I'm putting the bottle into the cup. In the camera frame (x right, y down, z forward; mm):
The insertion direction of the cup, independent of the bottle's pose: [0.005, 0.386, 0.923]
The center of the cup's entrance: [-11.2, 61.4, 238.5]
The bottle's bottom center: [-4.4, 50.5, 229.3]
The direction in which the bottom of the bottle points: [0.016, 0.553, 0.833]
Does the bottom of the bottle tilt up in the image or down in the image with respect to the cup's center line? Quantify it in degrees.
down, 11°
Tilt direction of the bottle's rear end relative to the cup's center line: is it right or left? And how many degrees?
left, 1°
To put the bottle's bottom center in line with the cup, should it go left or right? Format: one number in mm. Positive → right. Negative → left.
-6.9
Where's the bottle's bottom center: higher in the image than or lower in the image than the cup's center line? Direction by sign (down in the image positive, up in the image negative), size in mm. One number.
-6.5
